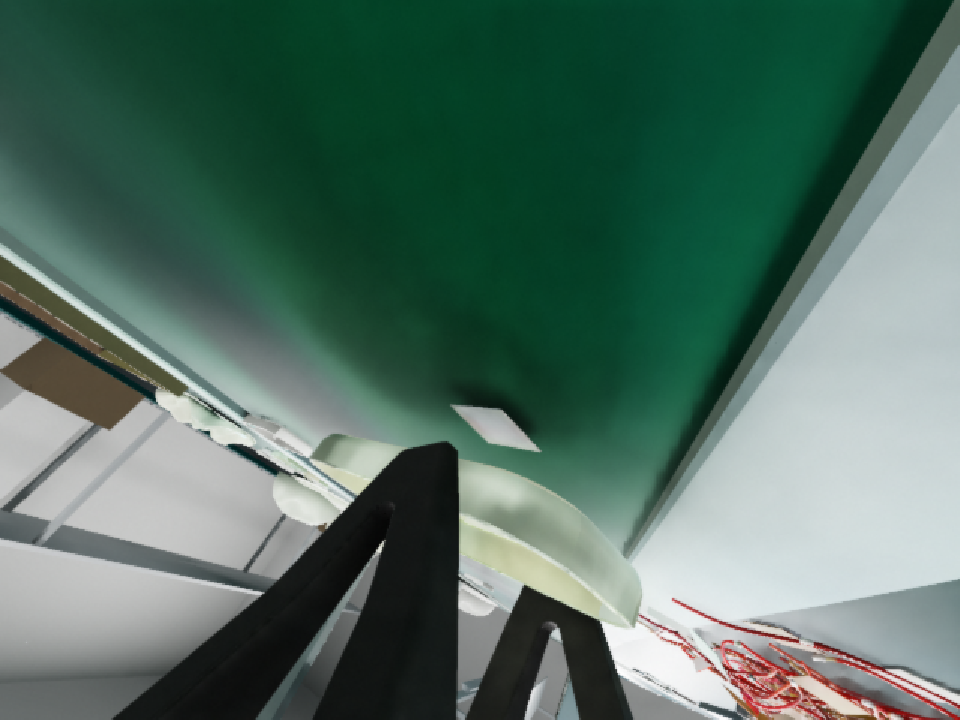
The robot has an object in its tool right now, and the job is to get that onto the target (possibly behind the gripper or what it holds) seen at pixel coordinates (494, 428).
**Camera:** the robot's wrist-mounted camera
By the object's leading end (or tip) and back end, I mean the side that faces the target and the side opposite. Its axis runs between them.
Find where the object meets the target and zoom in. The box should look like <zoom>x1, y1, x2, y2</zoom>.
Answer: <zoom>290, 260, 710, 680</zoom>
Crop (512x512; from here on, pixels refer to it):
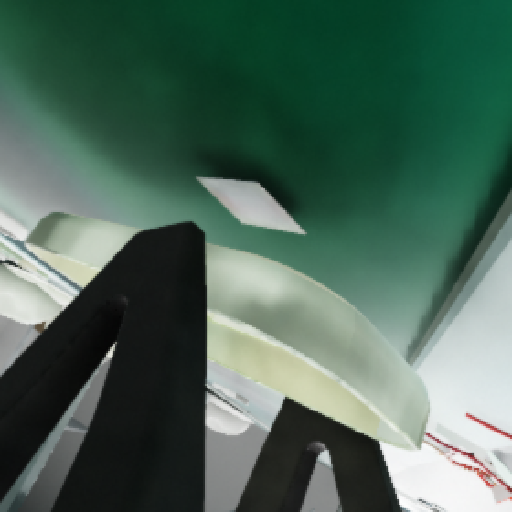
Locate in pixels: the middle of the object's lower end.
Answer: [205, 284]
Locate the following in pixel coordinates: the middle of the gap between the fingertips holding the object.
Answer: [260, 309]
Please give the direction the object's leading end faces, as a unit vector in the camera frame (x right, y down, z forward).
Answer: [0.45, -0.75, 0.48]
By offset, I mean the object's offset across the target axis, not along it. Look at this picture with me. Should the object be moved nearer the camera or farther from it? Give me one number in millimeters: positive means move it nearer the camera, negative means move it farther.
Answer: -2.8 mm
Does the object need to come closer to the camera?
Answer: No.
